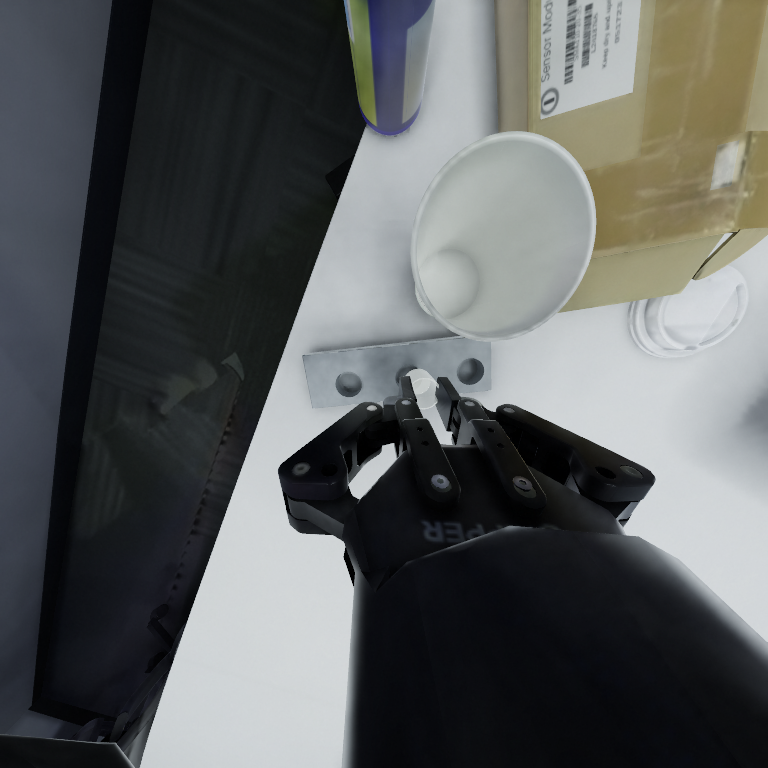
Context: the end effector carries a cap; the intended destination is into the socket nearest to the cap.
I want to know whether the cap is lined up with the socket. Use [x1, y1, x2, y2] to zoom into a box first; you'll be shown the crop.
[360, 320, 460, 420]
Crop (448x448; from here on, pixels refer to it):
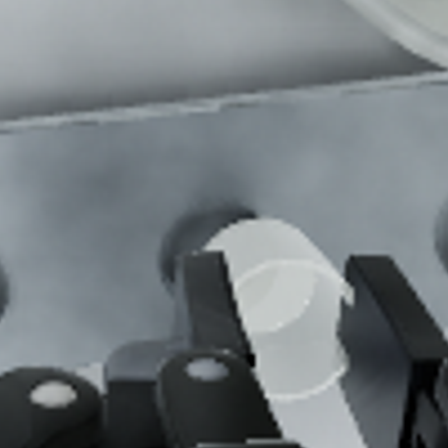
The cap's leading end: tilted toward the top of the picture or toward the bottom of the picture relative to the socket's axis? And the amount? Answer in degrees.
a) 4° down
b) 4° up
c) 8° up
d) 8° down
b
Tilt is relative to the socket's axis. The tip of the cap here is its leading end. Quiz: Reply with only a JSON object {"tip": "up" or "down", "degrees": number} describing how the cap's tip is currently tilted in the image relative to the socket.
{"tip": "up", "degrees": 4}
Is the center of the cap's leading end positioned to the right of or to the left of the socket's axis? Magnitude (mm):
4.8 mm right
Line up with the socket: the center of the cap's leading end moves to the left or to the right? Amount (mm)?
4.8 mm left
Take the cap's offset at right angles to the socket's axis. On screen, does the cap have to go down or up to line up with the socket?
Down
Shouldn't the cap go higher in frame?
No
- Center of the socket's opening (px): [218, 261]
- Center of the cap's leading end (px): [257, 277]
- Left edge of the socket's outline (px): [158, 260]
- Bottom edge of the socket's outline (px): [217, 319]
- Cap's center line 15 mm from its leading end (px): [271, 303]
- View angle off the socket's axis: 13°
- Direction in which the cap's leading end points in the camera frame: [-0.02, -0.30, 0.95]
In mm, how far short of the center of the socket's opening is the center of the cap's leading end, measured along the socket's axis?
Hard to tell from nearly end-on: probably 23 to 46 mm. A side view would help.
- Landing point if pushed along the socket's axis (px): [242, 248]
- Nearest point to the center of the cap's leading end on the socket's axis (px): [230, 291]
